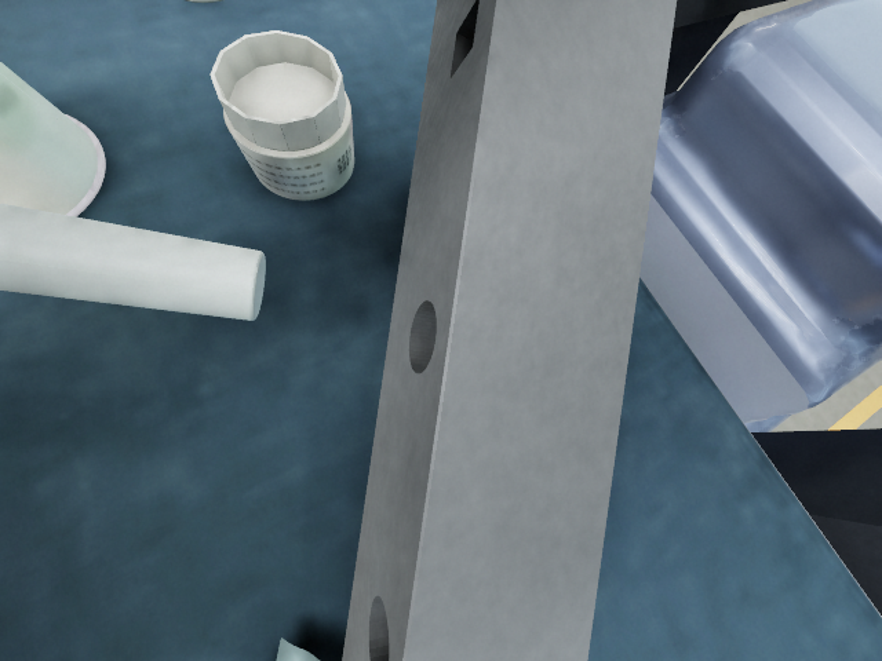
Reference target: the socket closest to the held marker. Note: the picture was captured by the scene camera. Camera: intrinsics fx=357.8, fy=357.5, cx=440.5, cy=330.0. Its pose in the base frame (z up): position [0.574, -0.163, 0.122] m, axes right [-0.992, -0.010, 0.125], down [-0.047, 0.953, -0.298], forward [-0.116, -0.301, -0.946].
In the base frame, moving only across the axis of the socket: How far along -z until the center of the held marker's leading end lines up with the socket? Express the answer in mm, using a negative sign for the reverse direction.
-7.9
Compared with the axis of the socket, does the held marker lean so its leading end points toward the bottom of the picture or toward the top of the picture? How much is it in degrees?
1° up
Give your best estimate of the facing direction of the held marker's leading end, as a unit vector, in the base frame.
[-0.97, 0.00, -0.26]
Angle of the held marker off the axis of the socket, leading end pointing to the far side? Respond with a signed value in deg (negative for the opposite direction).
-3
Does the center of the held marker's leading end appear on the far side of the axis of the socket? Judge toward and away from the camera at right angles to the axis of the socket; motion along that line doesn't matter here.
Yes
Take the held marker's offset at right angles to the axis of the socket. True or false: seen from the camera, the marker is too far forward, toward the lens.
False
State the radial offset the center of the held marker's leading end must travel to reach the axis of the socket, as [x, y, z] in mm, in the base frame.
[-2.5, 9.0, 7.9]
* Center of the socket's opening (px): (421, 336)
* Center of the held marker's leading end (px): (260, 286)
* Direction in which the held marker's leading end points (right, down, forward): [0.93, 0.13, 0.35]
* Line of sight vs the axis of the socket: 70°
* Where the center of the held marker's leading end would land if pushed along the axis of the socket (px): (410, 311)
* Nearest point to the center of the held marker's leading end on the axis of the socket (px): (251, 313)
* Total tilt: 3°
